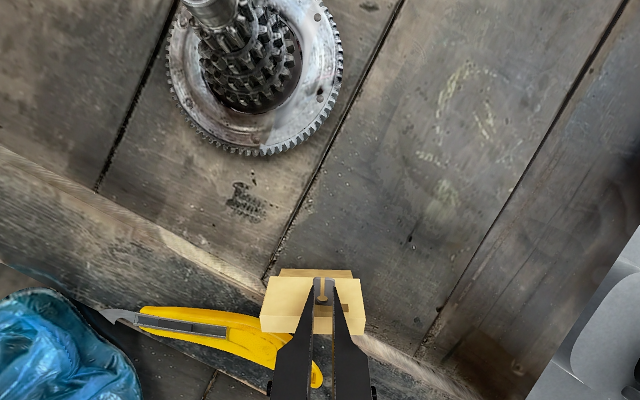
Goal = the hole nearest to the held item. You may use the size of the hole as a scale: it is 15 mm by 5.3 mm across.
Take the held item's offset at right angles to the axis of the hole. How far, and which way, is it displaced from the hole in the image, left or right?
5.6 mm left
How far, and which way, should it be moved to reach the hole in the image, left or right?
5.6 mm right
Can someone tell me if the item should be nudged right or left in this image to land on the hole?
It should be nudged right.
